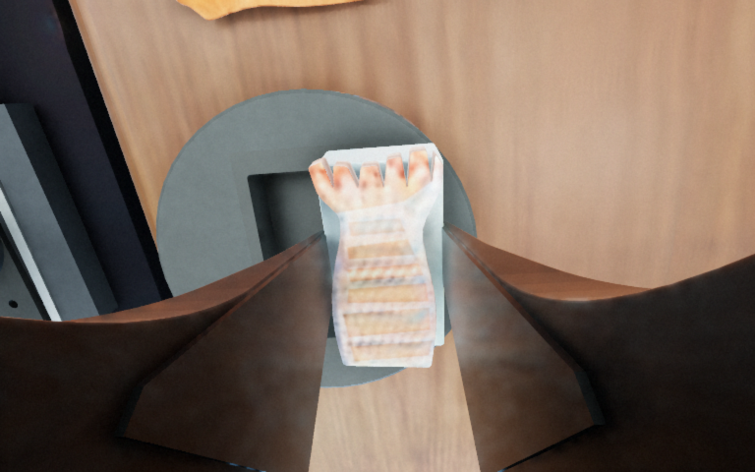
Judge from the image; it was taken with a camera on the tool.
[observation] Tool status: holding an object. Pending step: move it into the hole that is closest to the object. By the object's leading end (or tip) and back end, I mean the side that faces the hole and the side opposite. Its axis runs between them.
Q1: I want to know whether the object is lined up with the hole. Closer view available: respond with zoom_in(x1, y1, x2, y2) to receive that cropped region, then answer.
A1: zoom_in(210, 10, 630, 430)
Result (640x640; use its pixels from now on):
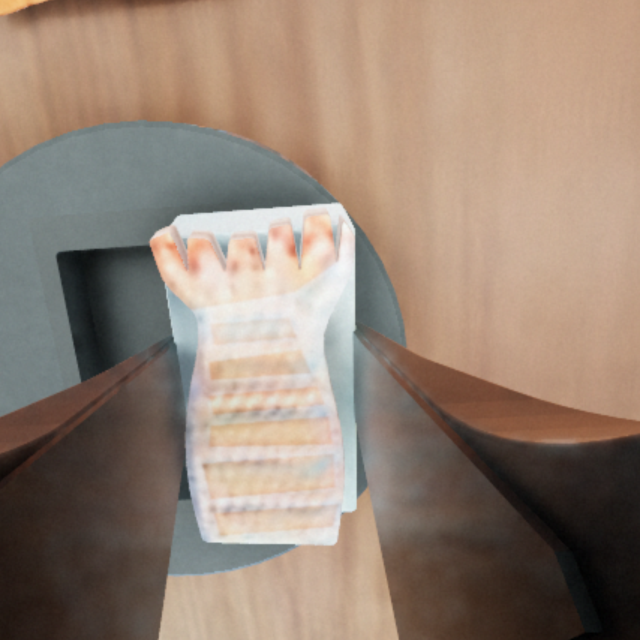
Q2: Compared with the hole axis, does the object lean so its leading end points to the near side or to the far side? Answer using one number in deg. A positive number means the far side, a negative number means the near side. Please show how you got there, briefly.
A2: If it were straight, the object would be seen about 21° from end-on
It's seen about 25° from end-on
Its back end leans 25 - 21 = 4° to the far side, so its leading end points to the near side
So: -4
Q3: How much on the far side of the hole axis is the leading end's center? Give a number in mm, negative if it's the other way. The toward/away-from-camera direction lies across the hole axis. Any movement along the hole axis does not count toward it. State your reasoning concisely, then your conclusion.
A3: Leading end at [269, 346], hole at [160, 383]
Gap along the axis ≈ 5.6 mm
Pushed straight in, it lands at [269, 339]
Its miss has a component of 71.1 px to the near side
Scale that way ≈ 3.57 px/mm
Offset = 71.1 / 3.57 = 19.9 mm
So: -19.9
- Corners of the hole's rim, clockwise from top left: [54, 251], [227, 239], [251, 496], [105, 503]
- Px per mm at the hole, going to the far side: 3.4
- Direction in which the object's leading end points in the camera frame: [0.04, -0.42, 0.91]
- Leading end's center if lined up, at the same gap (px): [156, 392]
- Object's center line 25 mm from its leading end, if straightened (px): [268, 390]
